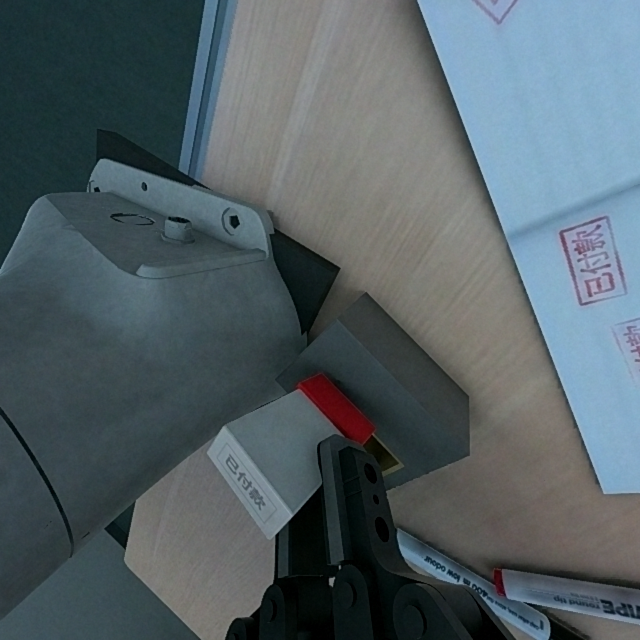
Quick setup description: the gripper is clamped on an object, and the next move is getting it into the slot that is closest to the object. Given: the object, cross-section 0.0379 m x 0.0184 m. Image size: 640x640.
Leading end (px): (338, 411)
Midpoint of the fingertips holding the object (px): (325, 471)
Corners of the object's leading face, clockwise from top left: (321, 372), (377, 428), (355, 451), (303, 396)
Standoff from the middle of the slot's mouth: 10.3 mm
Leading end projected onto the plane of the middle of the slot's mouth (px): (345, 399)
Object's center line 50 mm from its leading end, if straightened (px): (287, 493)
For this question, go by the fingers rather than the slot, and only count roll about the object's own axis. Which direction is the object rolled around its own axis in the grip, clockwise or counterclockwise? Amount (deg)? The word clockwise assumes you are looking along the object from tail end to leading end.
Counterclockwise, 16°
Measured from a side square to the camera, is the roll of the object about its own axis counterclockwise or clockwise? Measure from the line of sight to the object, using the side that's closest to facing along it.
Counterclockwise
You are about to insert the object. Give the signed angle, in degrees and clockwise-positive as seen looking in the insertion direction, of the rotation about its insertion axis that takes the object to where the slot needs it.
+11°
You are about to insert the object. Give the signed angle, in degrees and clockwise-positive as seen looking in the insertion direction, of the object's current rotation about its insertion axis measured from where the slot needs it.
-11°
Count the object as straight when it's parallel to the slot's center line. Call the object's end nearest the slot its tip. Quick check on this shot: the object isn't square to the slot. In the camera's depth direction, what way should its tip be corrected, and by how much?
Toward the camera, 12°
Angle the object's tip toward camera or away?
toward
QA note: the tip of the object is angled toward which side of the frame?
Right
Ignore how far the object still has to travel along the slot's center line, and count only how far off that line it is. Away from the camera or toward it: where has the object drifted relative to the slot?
Toward it
